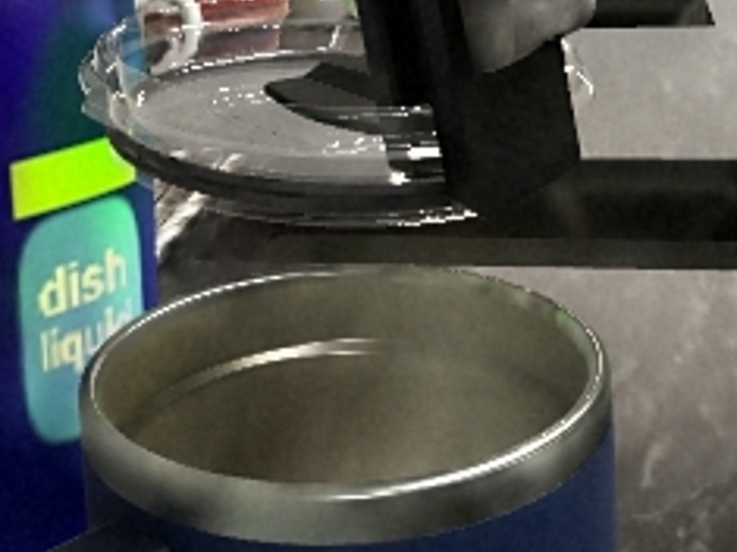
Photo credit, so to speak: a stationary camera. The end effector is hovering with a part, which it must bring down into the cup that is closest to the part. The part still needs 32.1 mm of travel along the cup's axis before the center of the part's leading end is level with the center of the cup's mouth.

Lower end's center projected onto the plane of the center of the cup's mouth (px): (344, 315)
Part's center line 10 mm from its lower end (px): (336, 91)
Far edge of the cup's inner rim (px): (338, 267)
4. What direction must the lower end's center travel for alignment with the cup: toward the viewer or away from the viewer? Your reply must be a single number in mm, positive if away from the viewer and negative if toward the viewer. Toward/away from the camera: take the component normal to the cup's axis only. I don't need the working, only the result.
-17.4
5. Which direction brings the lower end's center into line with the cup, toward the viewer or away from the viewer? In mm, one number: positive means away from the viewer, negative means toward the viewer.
-17.4
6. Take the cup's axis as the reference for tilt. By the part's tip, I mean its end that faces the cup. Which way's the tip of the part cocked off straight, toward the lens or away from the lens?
Away
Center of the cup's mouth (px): (343, 356)
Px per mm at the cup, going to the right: 5.9
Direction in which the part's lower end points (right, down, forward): [-0.03, 0.99, 0.16]
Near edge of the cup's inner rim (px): (349, 481)
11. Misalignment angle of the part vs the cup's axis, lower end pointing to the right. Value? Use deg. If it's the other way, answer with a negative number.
-5
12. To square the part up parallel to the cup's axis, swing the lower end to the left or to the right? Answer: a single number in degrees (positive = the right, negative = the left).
5
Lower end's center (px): (335, 144)
